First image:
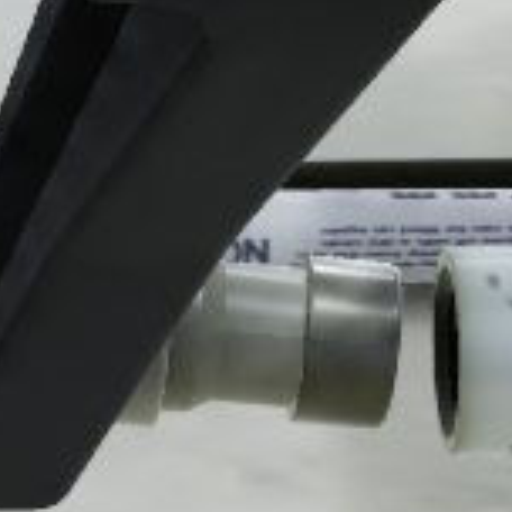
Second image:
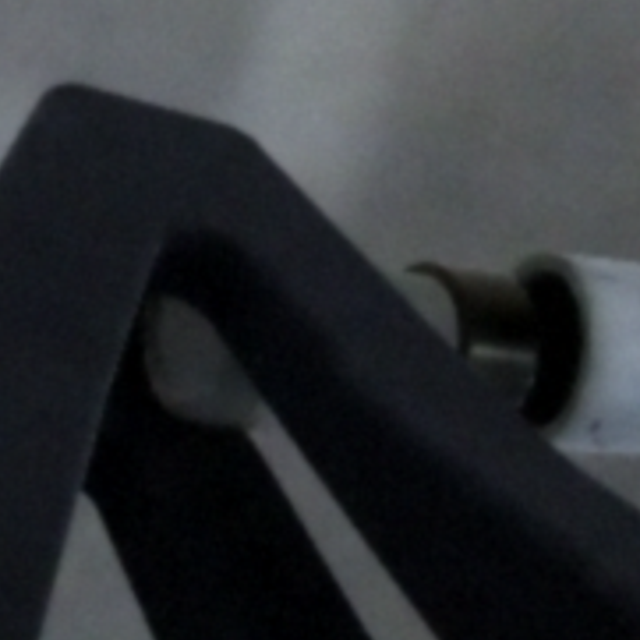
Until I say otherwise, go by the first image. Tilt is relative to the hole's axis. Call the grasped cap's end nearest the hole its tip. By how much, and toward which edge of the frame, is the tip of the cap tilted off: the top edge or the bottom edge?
7° toward the bottom edge
